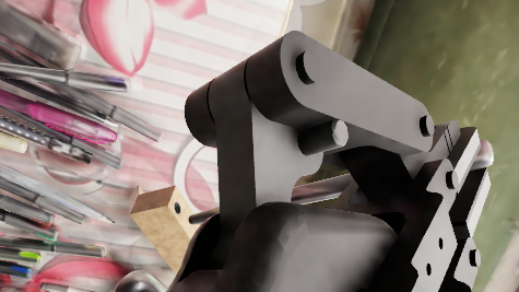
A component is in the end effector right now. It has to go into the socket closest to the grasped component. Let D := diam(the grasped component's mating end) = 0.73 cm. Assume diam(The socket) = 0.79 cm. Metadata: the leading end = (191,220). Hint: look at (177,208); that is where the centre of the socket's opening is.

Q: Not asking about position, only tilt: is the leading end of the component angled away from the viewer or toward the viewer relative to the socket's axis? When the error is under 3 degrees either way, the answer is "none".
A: Away
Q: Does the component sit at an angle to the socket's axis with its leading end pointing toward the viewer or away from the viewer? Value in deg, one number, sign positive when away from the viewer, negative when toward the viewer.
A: 20
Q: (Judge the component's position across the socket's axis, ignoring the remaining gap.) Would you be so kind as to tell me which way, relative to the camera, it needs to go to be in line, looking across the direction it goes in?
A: Away from the camera
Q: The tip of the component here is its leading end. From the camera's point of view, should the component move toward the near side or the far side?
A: Toward the far side.
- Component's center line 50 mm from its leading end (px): (250,206)
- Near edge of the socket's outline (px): (174,208)
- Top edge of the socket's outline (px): (176,202)
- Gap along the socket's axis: 11 mm
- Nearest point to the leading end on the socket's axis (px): (191,205)
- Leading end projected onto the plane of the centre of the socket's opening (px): (176,223)
